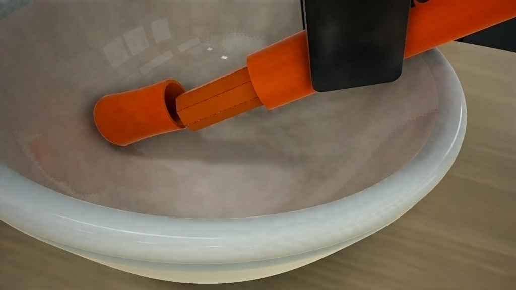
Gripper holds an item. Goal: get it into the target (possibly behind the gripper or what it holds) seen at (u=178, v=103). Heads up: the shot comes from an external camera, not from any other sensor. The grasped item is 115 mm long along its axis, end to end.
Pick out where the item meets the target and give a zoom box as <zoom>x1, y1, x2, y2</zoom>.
<zoom>150, 0, 340, 190</zoom>
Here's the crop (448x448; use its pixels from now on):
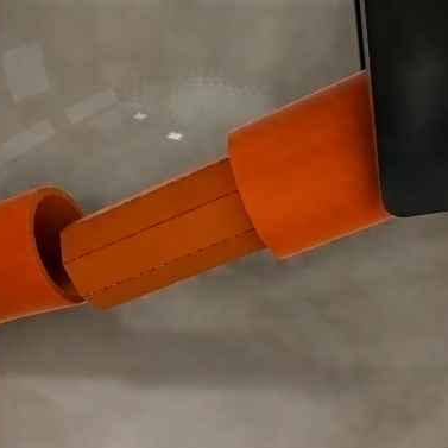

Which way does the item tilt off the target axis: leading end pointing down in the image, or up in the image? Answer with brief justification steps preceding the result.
Leading end at [89, 266]
30 mm back along its center line: [279, 186]
If it were straight, that would be at [286, 214]
The difference has a component of 28.9 px up in the image
At about 7.84 px/mm, that's 28.9 / 7.84 = 3.7 mm
Its rear end leans asin(3.7 / 30) = 7° that way, so its leading end points down in the image
=> down

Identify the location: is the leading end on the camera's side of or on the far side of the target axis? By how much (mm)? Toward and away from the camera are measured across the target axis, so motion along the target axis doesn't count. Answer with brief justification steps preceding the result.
Leading end at [89, 266], target at [66, 245]
Gap along the axis ≈ 3.2 mm
Pushed straight in, it lands at [70, 270]
Its miss has a component of 4.0 px towards the camera
Scale that way ≈ 3.69 px/mm
Offset = 4.0 / 3.69 = 1.1 mm
=> camera's side, 1.1 mm

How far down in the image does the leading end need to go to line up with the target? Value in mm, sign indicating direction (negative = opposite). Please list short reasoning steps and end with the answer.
Leading end at [89, 266], target at [66, 245]
Gap along the axis ≈ 3.2 mm
Pushed straight in, it lands at [70, 270]
Its miss has a component of 25.7 px down in the image
Scale that way ≈ 7.02 px/mm
Offset = 25.7 / 7.02 = 3.7 mm
=> -3.7

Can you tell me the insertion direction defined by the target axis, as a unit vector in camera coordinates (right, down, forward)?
[-0.93, 0.19, 0.32]

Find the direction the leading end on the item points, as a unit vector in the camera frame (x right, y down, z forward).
[-0.90, 0.31, 0.31]

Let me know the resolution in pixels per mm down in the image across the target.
7.0
